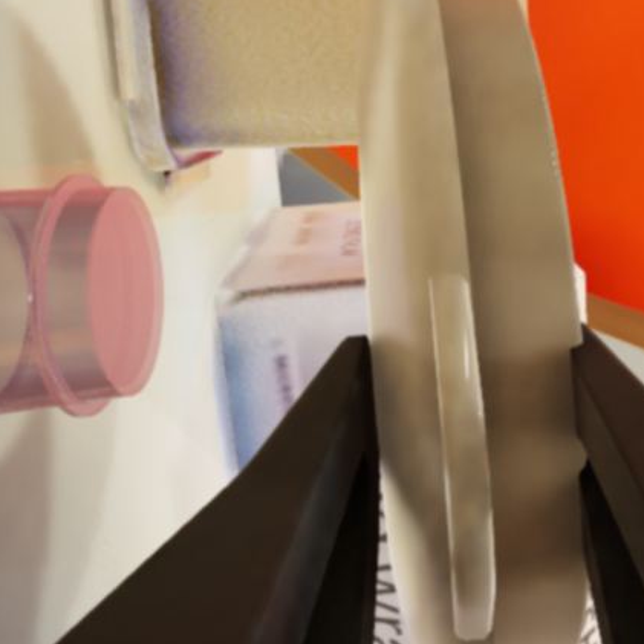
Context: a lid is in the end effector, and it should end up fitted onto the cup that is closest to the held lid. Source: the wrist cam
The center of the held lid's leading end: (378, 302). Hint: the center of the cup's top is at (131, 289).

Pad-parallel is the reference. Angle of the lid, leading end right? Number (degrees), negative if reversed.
-85
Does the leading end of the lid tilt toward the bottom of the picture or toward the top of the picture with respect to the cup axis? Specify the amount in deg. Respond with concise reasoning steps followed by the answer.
Leading end at (378, 302)
20 mm back along its center line: (480, 293)
If it were straight, that would be at (480, 293)
The difference has a component of 0.3 px toward the bottom of the picture
At about 5.19 px/mm, that's 0.3 / 5.19 = 0.1 mm
Its back end leans asin(0.1 / 20) = 0° that way
Final answer: 0 degrees
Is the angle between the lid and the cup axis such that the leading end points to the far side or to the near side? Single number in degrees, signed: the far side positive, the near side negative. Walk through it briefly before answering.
If it were straight, the lid would be seen about 87° from end-on
It's seen about 88° from end-on
Its back end leans 88 - 87 = 1° to the far side, so its leading end points to the near side
Final answer: -1
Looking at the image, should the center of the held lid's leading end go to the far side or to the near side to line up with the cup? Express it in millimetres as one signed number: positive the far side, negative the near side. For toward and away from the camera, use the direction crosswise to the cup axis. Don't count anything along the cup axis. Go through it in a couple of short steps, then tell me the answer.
Leading end at (378, 302), cup at (131, 289)
Gap along the axis ≈ 47.4 mm
Pushed straight on, it lands at (132, 324)
Its miss has a component of 0.2 px to the near side
Scale that way ≈ 1.82 px/mm
Offset = 0.2 / 1.82 = 0.1 mm
Final answer: +0.1
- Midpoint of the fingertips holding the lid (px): (465, 363)
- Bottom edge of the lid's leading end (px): (399, 602)
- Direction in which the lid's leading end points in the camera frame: [-1.00, 0.08, -0.05]
